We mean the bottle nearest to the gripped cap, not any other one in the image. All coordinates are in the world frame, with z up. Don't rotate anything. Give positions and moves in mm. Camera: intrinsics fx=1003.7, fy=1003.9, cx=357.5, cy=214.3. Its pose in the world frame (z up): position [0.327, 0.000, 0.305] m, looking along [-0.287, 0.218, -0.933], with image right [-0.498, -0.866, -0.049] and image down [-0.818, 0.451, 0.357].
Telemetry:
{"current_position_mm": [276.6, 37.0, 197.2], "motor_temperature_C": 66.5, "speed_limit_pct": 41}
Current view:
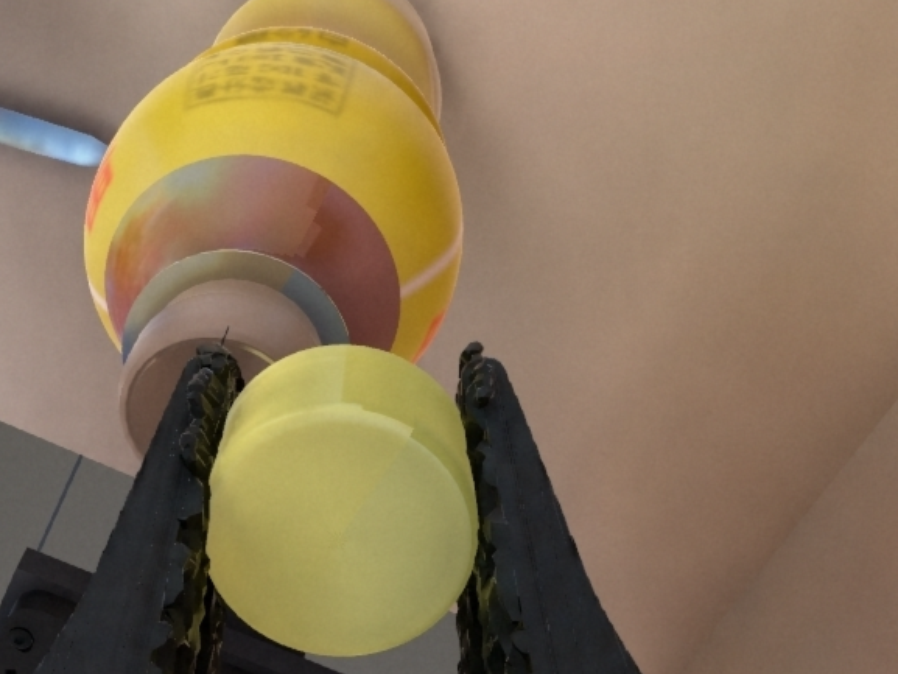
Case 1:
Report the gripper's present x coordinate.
276.6 mm
